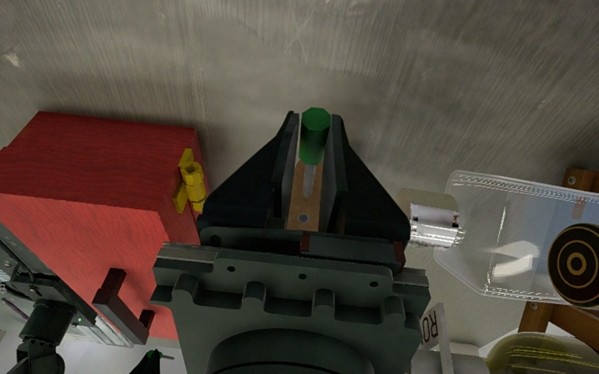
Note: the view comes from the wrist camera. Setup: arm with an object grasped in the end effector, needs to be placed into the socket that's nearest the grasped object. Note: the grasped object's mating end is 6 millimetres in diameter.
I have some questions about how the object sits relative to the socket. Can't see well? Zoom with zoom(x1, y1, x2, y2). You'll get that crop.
zoom(250, 160, 350, 260)
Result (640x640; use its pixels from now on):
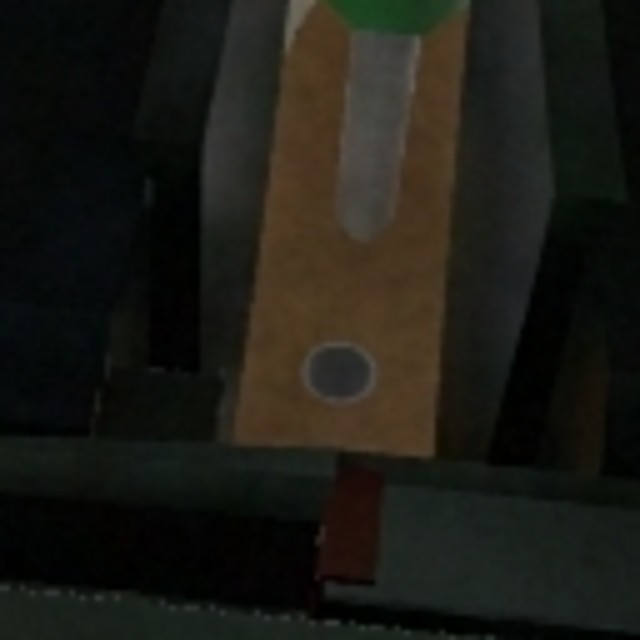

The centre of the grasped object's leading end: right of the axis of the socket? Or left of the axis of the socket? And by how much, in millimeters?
Right, 0.5 mm

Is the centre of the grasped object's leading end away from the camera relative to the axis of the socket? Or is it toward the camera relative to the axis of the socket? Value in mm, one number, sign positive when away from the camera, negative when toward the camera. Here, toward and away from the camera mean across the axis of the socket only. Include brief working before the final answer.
Leading end at (361, 228), socket at (339, 372)
Gap along the axis ≈ 16.9 mm
Pushed straight in, it lands at (349, 323)
Its miss has a component of 50.3 px away from the camera
Scale that way ≈ 7.58 px/mm
Offset = 50.3 / 7.58 = 6.6 mm
Final answer: +6.6

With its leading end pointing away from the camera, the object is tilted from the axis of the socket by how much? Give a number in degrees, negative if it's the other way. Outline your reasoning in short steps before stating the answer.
If it were straight, the object would be seen about 38° from end-on
It's seen about 28° from end-on
Its rear end leans 38 - 28 = 10° toward the camera, so its leading end points away from the camera
Final answer: +10
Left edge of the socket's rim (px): (306, 368)
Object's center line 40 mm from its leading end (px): (388, 18)
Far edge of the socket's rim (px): (342, 345)
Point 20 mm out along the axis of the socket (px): (353, 261)
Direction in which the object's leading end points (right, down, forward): [-0.04, 0.48, 0.87]
